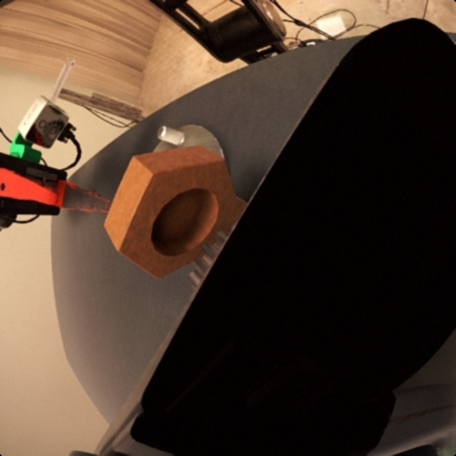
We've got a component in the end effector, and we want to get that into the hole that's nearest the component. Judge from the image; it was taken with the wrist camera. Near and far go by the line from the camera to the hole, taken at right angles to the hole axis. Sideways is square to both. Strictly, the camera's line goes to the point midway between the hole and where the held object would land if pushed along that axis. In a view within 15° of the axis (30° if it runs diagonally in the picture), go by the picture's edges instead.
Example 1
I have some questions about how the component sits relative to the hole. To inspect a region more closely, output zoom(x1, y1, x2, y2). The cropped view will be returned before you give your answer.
zoom(110, 120, 310, 320)
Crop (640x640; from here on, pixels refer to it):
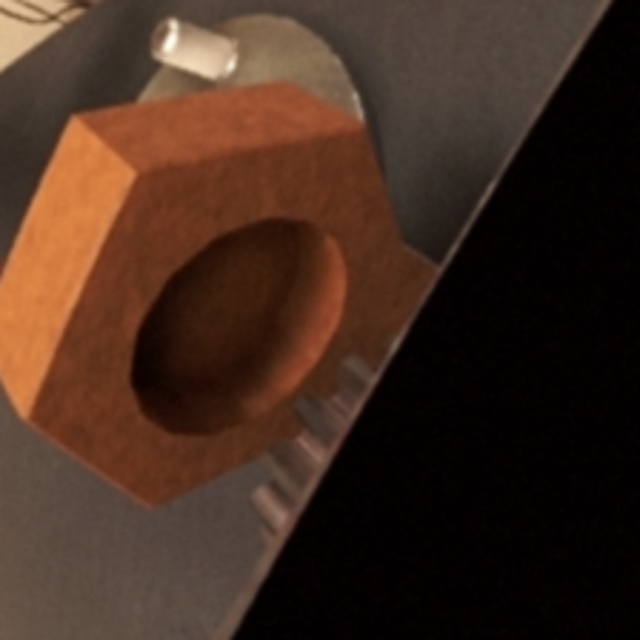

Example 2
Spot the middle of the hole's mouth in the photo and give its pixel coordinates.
(246, 334)

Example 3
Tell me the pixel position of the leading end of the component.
(366, 446)

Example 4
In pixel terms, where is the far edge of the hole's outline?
(297, 384)

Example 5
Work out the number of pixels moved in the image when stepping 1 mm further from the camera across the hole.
3.8

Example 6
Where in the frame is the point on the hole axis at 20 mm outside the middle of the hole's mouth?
(320, 406)

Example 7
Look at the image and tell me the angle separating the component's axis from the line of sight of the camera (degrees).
59.4°

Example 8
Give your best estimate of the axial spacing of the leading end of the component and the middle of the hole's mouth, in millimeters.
27.3 mm

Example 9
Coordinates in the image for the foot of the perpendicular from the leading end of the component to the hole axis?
(351, 436)

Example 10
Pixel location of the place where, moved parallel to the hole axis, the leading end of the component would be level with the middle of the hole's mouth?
(264, 348)

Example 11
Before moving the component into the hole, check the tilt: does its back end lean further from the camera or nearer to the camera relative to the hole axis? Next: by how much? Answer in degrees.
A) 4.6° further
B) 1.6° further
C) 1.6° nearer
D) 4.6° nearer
D

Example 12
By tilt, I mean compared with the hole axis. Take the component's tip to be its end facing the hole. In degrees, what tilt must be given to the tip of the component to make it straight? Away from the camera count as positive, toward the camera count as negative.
-4.6°

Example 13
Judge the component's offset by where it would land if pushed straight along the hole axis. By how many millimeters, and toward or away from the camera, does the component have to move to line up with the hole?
6.1 mm toward the camera.

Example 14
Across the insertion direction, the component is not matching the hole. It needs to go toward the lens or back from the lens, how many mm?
Toward the lens, 6.1 mm.
